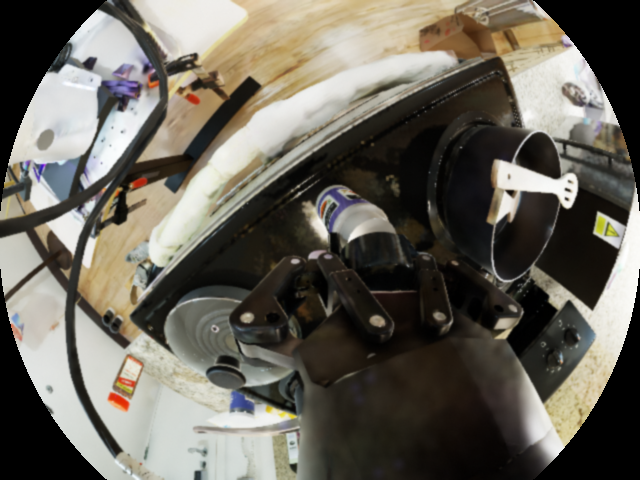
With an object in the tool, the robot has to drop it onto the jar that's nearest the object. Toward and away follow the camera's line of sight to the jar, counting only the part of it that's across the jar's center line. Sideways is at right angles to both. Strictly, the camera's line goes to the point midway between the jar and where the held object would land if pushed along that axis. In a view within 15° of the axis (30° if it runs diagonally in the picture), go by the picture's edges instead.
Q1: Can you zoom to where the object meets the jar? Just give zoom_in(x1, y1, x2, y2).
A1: zoom_in(300, 200, 420, 320)
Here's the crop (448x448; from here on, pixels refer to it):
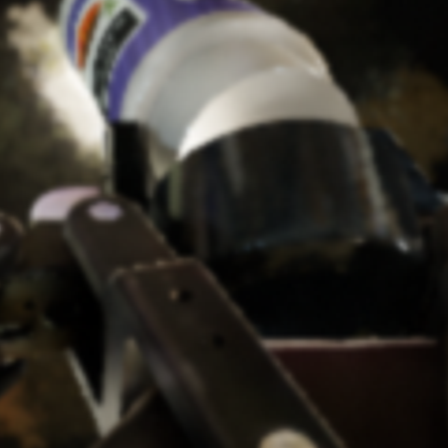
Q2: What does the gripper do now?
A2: Swing the object's back end 25° right and 13° closer to the camera, pivoting on its leading end. Shift the object 4 mm right and 3 mm farther from the camera. Then slide it straight on.
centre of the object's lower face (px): x=278, y=206
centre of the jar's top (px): x=271, y=166
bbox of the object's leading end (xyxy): [148, 117, 405, 275]
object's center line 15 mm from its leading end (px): x=291, y=281
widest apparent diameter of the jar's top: 205 px
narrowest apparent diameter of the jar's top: 168 px
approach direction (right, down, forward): [-0.18, -0.40, 0.90]
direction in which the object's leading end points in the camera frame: [0.01, -0.76, 0.65]
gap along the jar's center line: 16 mm
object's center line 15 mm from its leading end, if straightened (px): x=315, y=250
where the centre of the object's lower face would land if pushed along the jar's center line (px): x=246, y=168
